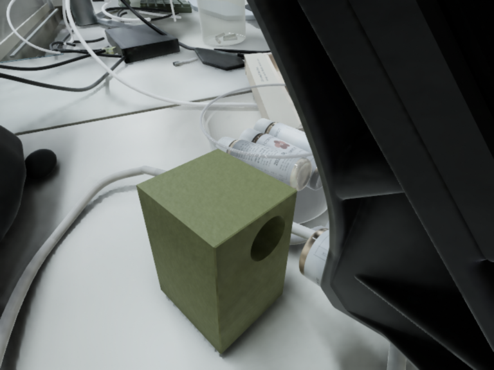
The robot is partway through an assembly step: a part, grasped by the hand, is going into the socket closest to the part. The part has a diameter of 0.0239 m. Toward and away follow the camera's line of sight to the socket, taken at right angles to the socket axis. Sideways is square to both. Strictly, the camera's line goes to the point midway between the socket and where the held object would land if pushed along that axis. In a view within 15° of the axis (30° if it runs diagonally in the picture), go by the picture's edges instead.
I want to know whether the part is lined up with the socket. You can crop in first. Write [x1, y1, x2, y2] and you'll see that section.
[210, 160, 350, 300]
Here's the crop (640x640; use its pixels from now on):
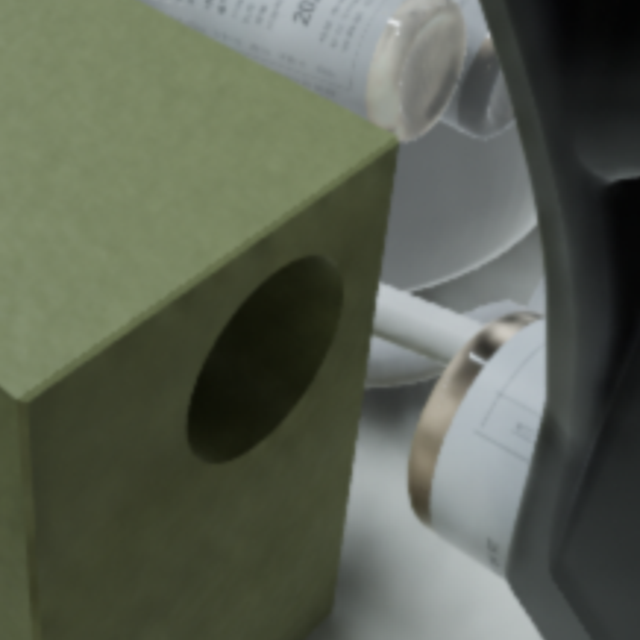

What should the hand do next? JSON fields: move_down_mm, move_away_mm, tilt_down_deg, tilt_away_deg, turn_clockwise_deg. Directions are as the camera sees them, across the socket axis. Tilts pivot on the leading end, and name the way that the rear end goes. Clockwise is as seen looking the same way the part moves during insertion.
{"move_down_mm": 6.8, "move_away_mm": -3.4, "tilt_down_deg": 3, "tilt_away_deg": 6, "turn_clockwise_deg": 0}
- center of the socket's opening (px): (268, 360)
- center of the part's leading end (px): (473, 413)
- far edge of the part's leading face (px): (511, 441)
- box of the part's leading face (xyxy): [399, 304, 540, 521]
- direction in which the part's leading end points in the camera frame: [-0.69, -0.33, 0.64]
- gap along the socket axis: 19.9 mm
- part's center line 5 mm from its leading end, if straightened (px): (516, 441)
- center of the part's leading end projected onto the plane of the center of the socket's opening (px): (315, 313)
